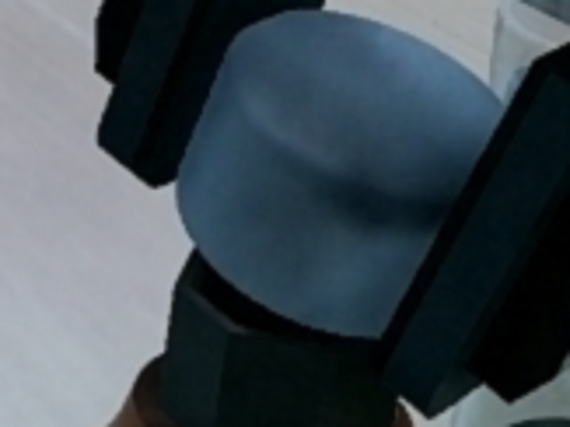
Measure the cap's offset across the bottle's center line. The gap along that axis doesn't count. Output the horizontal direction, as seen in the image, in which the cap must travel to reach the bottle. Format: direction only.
left
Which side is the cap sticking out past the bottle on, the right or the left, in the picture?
right
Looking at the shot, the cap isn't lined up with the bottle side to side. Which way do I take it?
Left
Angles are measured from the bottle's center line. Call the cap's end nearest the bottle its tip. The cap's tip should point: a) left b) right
b
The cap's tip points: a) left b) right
a
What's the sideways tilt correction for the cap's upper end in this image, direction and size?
Left, 12.8°
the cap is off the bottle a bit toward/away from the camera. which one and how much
away, 4.4 mm
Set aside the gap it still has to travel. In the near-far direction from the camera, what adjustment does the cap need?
Move it nearer the camera.
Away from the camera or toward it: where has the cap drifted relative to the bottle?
Away from it
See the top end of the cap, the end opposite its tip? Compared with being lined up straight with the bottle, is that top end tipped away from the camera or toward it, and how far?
Toward the camera, 11.5 degrees.
